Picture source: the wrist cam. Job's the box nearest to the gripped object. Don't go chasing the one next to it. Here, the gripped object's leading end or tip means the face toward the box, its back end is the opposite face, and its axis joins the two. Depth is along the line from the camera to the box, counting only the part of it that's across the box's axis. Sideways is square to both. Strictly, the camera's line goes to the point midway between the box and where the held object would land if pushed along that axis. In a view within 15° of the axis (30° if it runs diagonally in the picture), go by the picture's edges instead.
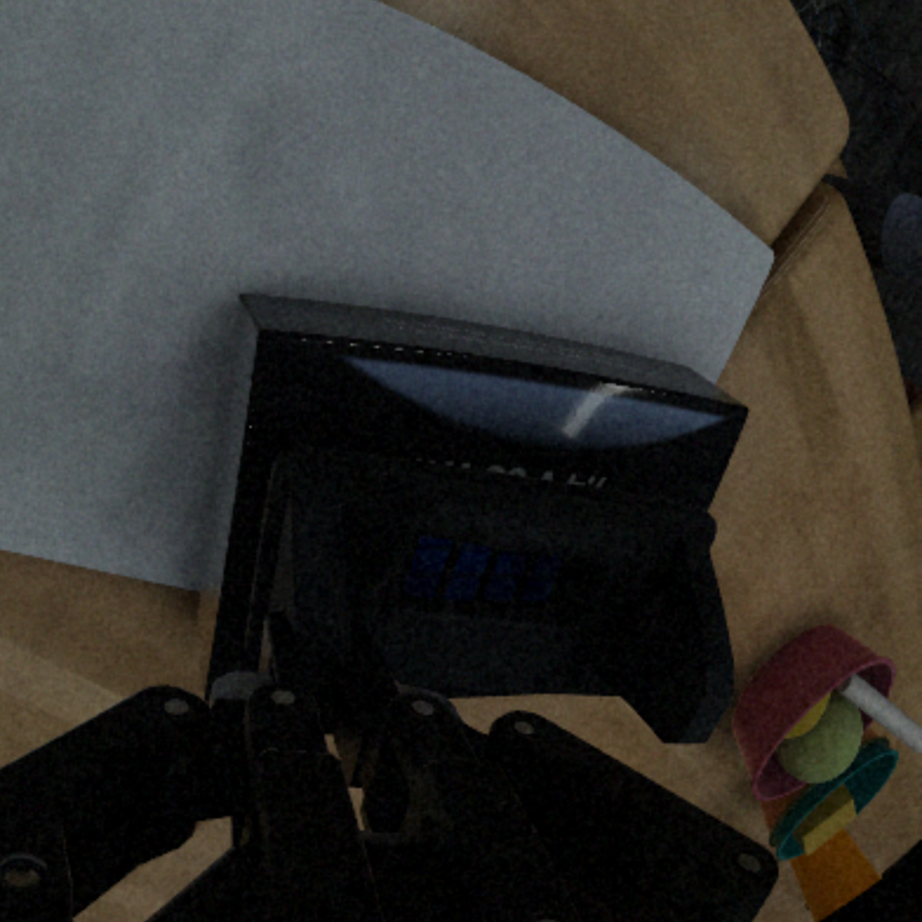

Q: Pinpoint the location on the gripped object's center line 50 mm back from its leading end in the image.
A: (547, 701)

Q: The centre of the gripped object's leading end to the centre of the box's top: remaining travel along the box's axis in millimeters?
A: 18.9 mm

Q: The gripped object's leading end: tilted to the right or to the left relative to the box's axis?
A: Right

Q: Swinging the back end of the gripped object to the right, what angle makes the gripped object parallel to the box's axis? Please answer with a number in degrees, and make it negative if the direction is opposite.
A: 4

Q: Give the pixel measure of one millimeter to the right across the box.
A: 3.1

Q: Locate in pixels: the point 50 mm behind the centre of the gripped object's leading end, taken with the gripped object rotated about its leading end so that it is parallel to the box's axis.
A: (565, 705)

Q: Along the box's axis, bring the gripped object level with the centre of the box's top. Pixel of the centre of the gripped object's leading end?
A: (466, 541)

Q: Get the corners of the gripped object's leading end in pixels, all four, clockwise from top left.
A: (275, 438), (714, 506), (627, 680), (237, 652)

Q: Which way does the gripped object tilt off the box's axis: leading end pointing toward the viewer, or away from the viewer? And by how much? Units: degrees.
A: Away, 6 deg

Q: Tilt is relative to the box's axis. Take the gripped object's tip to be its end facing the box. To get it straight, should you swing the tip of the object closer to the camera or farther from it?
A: closer

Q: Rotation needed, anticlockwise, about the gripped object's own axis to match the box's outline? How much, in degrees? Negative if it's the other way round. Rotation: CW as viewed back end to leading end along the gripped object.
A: 0

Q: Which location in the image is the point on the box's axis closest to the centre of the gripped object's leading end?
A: (521, 596)

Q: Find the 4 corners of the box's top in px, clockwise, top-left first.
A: (261, 333), (752, 411), (616, 691), (205, 703)

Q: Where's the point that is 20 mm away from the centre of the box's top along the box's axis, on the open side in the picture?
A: (523, 598)

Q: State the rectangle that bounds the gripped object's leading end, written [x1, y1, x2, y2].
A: [237, 438, 714, 680]

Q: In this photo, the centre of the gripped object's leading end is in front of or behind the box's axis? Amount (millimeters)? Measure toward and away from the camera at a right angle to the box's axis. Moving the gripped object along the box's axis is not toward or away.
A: In front, 14.2 mm

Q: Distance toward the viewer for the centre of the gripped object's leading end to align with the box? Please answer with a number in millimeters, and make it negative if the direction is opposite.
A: -14.2

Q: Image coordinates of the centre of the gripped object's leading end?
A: (489, 578)
